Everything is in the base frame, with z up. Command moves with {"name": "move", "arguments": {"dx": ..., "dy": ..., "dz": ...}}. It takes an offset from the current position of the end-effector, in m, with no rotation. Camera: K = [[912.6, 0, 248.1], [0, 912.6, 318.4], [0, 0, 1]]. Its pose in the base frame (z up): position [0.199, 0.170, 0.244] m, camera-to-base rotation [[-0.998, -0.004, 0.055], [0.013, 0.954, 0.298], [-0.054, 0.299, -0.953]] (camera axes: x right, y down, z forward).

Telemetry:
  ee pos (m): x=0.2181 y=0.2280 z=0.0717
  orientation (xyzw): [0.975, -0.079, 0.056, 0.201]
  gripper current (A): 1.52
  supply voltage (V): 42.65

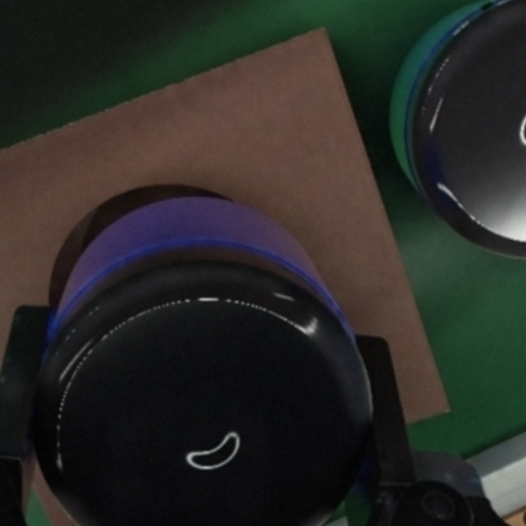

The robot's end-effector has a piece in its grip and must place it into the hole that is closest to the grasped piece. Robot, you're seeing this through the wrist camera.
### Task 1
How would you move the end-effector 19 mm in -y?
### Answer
{"name": "move", "arguments": {"dx": 0.0000, "dy": -0.0190, "dz": 0.0000}}
